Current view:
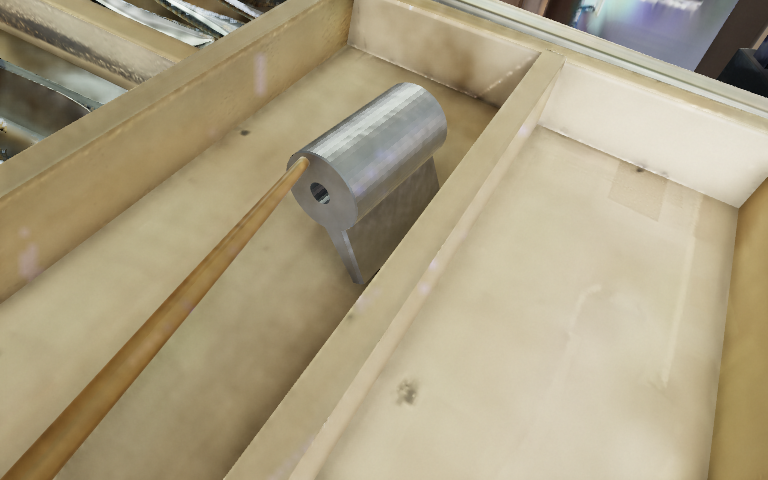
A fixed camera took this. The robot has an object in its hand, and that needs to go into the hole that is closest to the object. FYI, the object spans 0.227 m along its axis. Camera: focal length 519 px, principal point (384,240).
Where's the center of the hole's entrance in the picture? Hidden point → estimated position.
(319,193)
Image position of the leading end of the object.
(304,161)
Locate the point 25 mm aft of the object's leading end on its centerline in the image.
(249,224)
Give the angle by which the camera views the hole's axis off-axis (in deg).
56°
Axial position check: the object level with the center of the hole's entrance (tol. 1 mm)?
yes
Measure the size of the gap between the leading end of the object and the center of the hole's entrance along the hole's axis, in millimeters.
0.9 mm
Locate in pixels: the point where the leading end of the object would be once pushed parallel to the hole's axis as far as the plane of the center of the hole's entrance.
(307,159)
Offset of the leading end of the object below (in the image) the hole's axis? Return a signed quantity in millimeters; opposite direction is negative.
-9.3
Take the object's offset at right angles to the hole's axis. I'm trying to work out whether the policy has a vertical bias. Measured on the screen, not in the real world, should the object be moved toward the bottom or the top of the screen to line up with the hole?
Bottom
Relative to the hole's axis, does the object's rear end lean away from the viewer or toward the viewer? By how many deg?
toward, 2°
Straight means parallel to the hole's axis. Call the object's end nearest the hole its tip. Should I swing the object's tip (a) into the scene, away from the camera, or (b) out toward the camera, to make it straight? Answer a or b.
b
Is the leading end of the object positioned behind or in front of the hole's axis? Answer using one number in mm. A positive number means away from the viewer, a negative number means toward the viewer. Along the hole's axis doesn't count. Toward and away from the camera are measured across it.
-5.0
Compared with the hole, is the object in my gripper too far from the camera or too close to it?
It's too close to the camera.
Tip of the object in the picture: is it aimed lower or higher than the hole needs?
higher
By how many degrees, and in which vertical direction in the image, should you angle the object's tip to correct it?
11° down
